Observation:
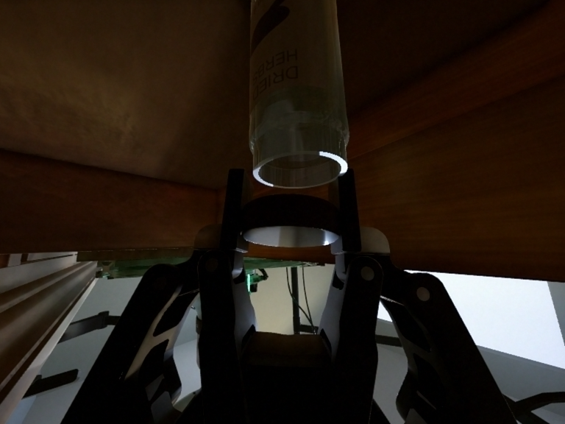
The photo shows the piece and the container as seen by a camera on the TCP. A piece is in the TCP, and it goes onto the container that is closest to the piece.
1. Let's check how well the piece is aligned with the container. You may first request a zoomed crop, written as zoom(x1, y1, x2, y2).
zoom(190, 110, 390, 310)
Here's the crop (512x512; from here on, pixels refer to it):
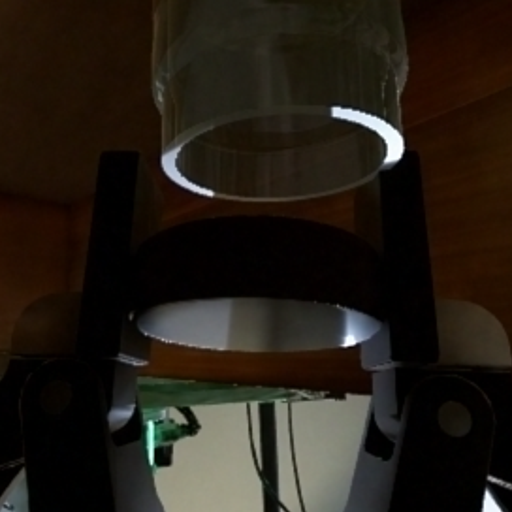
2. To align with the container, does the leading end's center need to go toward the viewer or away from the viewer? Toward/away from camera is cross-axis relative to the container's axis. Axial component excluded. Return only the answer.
toward
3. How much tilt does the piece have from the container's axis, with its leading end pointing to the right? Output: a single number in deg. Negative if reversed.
3
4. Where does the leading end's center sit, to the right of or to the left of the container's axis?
left
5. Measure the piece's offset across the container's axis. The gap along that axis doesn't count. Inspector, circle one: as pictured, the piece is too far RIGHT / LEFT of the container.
Left
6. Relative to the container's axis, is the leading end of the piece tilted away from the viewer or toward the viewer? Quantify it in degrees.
11° away
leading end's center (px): (256, 267)
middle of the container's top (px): (280, 166)
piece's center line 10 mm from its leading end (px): (255, 319)
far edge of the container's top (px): (278, 201)
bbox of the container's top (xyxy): [162, 106, 403, 202]
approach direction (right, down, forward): [-0.03, -0.98, 0.17]
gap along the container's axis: 14.8 mm
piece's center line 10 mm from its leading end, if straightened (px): (258, 321)
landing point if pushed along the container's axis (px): (253, 191)
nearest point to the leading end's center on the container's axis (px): (284, 254)
